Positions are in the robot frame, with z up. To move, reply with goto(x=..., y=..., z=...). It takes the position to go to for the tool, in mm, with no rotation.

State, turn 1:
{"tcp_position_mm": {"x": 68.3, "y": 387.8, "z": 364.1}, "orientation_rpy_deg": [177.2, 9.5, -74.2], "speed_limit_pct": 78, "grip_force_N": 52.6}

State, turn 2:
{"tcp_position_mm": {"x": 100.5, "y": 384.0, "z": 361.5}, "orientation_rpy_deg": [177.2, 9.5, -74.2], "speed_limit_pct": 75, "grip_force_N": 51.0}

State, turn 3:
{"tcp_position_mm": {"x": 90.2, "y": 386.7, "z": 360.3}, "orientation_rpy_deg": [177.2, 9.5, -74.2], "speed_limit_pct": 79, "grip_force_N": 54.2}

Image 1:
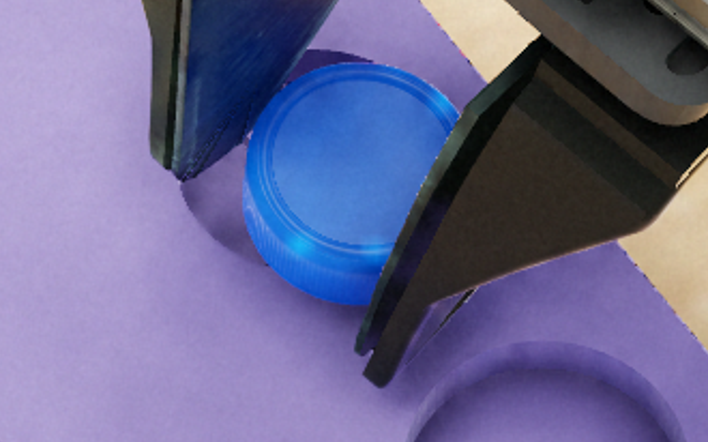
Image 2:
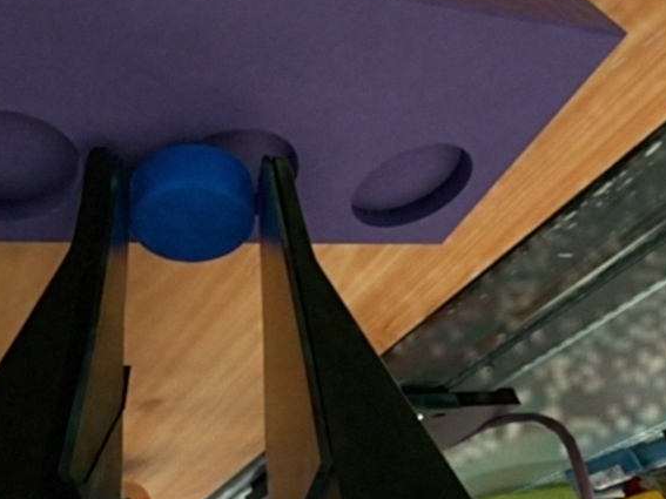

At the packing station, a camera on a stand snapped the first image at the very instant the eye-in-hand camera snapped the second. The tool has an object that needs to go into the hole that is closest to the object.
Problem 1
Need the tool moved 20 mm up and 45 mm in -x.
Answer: goto(x=45.2, y=386.7, z=380.3)
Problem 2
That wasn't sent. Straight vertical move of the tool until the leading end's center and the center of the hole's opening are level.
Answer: goto(x=90.2, y=386.7, z=356.9)
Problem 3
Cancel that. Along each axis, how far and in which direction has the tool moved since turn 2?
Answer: {"x": -10.3, "y": 2.7, "z": -1.2}
